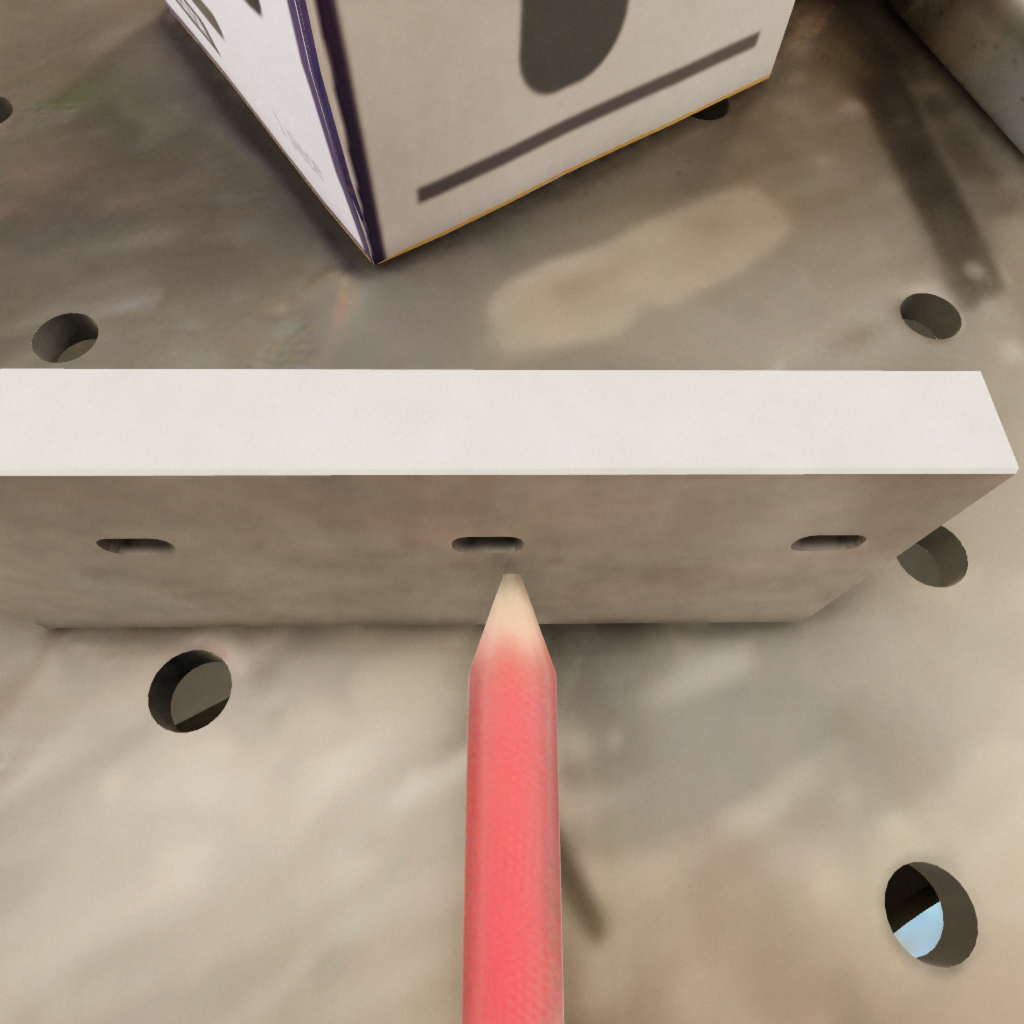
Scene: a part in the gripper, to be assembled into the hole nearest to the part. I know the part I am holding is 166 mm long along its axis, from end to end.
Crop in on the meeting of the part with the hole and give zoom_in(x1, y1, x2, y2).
zoom_in(330, 460, 680, 810)
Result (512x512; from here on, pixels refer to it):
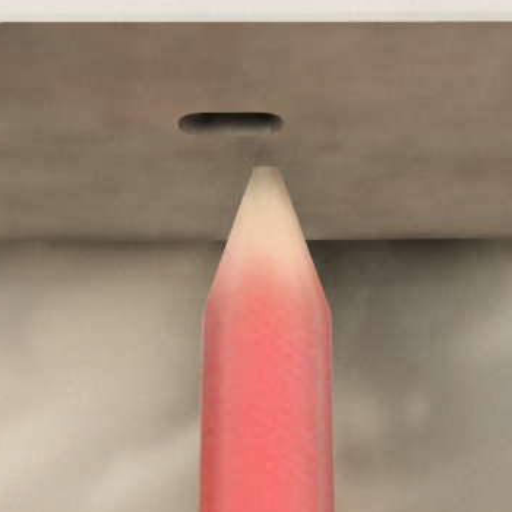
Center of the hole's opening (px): [230, 124]
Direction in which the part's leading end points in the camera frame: [0.00, -0.94, 0.33]
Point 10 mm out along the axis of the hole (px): [230, 218]
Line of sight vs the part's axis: 76 deg
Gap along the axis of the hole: 3.0 mm
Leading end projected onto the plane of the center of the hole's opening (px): [265, 141]
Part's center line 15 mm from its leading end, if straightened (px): [268, 311]
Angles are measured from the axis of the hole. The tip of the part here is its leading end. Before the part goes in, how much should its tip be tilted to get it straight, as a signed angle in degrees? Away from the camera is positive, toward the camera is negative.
+7°
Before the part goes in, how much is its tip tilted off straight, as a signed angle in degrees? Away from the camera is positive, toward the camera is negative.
-7°
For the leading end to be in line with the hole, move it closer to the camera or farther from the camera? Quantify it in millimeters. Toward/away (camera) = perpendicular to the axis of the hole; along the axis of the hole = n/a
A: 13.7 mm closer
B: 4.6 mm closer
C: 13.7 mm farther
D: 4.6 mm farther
B
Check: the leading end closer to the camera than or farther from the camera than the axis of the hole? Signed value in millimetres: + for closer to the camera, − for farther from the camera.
-4.6
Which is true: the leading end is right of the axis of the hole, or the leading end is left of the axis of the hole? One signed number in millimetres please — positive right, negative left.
3.6
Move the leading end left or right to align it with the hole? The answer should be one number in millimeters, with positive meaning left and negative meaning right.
3.6
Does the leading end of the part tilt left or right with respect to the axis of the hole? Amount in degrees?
1 deg right
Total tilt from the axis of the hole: 7 deg
